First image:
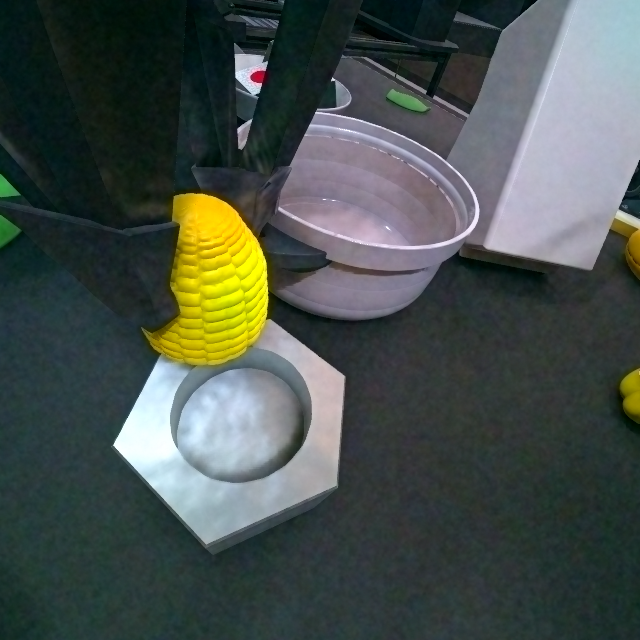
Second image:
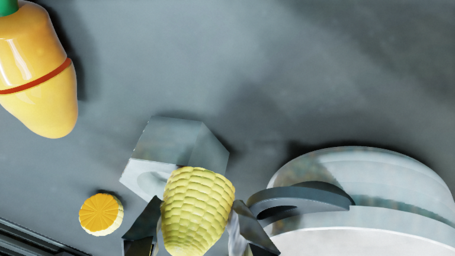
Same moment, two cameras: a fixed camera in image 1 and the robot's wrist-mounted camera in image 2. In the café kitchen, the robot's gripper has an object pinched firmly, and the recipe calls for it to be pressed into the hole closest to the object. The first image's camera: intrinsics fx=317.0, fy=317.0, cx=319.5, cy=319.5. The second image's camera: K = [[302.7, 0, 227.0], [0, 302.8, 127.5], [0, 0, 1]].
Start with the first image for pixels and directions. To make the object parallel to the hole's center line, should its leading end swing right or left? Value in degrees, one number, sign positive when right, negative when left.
0.5
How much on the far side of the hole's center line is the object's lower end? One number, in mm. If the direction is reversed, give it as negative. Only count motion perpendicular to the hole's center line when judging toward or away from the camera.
29.5
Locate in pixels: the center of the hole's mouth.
(245, 405)
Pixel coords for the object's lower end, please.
(208, 315)
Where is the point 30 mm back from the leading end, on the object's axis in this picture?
(201, 238)
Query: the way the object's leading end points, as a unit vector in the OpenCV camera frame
[-0.22, 0.61, 0.76]
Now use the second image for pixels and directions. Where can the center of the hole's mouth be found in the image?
(167, 189)
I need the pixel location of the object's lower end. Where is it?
(202, 185)
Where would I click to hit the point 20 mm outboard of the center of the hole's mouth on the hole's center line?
(156, 219)
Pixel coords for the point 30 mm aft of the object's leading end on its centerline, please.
(187, 239)
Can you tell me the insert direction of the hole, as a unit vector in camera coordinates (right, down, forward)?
[0.19, -0.74, 0.64]
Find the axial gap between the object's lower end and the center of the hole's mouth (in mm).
3.9 mm
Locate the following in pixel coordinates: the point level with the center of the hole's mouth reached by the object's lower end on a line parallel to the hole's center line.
(204, 178)
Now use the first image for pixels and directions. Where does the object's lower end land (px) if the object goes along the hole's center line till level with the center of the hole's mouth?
(208, 322)
